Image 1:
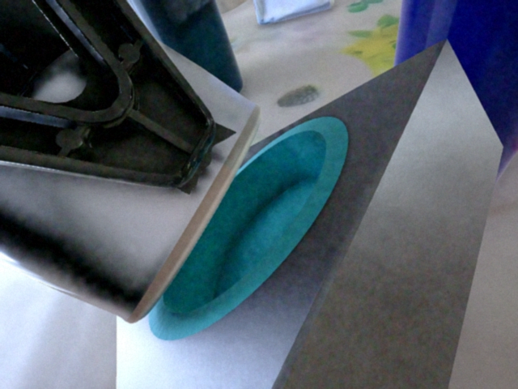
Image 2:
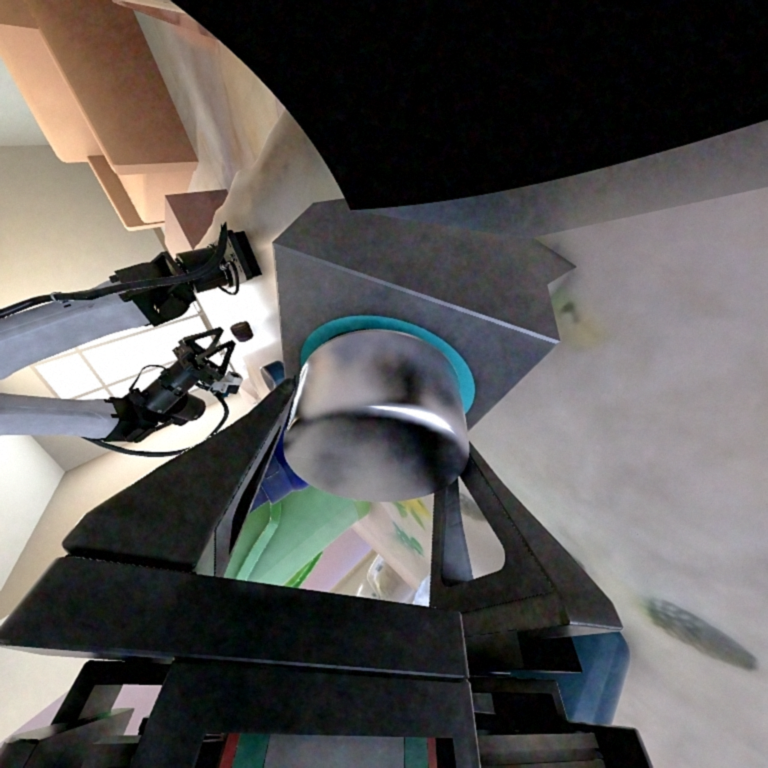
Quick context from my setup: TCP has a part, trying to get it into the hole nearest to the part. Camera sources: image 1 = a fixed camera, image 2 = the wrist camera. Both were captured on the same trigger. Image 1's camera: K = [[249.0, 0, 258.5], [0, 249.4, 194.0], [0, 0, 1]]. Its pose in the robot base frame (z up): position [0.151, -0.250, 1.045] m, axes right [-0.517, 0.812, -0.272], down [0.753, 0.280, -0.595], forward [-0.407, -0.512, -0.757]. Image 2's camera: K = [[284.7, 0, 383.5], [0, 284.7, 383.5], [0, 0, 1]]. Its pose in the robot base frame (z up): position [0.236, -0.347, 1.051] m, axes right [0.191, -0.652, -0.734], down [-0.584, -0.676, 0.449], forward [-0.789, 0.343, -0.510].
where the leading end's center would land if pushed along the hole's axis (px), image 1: (225, 226)
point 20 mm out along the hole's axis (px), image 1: (191, 168)
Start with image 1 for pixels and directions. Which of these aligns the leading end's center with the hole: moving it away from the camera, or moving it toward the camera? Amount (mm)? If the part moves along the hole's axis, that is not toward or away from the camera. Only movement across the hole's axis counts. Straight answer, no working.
3.5 mm away
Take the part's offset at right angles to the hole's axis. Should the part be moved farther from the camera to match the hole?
Yes
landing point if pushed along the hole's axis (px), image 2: (384, 377)
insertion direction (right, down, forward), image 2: [0.23, -0.76, 0.61]
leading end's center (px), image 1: (203, 207)
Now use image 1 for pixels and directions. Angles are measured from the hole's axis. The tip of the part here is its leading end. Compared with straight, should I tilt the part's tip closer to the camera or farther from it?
Farther from the camera.
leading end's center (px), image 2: (379, 392)
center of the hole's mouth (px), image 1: (236, 207)
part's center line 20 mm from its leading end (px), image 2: (377, 428)
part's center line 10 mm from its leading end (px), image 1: (174, 191)
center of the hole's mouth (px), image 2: (383, 387)
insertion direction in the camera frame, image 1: [0.69, 0.65, 0.33]
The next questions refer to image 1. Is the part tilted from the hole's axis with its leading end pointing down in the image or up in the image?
up
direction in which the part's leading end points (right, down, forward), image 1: [0.83, 0.50, 0.23]
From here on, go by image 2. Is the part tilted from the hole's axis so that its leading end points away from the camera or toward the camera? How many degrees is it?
8° away
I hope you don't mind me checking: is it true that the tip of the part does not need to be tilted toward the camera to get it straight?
No
